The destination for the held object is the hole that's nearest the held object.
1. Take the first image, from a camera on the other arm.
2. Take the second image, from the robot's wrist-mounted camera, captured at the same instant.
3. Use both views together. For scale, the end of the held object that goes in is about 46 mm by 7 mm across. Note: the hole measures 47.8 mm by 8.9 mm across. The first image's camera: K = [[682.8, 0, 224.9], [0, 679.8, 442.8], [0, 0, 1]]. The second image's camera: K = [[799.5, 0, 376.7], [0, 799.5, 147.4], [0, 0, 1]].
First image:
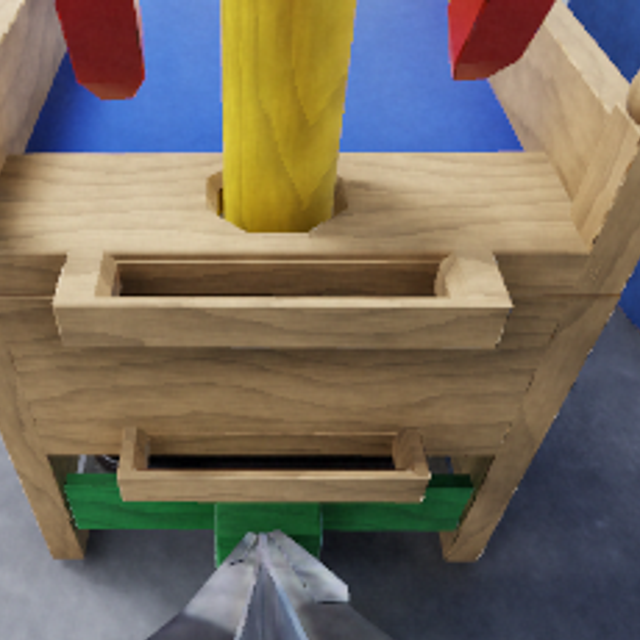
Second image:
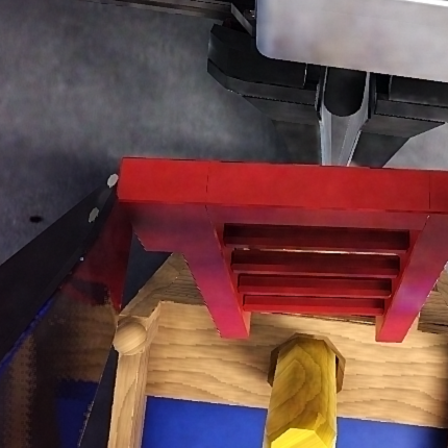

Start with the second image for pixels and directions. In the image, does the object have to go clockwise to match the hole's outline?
Yes.

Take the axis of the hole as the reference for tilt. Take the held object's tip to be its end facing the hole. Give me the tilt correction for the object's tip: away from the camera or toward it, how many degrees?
Toward the camera, 30°

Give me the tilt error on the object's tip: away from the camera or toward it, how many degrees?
Away from the camera, 30°
